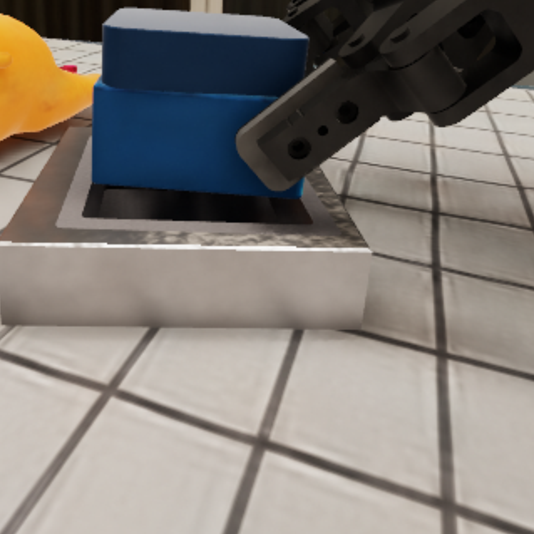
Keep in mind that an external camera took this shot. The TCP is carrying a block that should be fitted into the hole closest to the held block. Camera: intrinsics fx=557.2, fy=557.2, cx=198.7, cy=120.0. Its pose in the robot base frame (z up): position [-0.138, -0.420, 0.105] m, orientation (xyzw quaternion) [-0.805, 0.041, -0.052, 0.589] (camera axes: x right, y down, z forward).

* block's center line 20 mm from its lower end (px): (198, 104)
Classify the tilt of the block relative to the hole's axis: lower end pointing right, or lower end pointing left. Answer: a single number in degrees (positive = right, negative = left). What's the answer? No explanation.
-2
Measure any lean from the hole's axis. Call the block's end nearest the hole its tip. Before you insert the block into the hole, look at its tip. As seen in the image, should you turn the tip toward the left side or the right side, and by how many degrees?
The right side, 2 degrees
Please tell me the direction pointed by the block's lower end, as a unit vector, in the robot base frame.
[-0.04, -0.02, -1.00]
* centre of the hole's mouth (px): (192, 176)
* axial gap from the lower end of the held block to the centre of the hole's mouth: 5 mm
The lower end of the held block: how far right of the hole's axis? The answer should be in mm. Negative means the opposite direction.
0
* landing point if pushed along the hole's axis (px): (194, 169)
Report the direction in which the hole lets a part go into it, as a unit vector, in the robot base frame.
[0.00, 0.00, -1.00]
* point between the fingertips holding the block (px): (240, 130)
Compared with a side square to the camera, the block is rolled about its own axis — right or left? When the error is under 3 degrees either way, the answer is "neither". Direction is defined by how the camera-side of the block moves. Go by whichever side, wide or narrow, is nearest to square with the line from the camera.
neither
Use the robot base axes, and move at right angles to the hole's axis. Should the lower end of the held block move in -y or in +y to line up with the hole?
-y
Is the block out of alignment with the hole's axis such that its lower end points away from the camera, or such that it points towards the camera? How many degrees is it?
1 degree towards
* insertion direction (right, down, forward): [-0.04, 0.95, 0.30]
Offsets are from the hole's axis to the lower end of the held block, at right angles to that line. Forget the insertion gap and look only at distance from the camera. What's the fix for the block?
Move it toward the camera.
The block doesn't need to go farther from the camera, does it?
No, it doesn't.
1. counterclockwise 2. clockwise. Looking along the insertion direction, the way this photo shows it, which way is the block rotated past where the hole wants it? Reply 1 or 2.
2
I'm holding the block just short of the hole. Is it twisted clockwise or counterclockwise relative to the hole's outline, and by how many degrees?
Clockwise, 2 degrees.
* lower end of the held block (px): (194, 157)
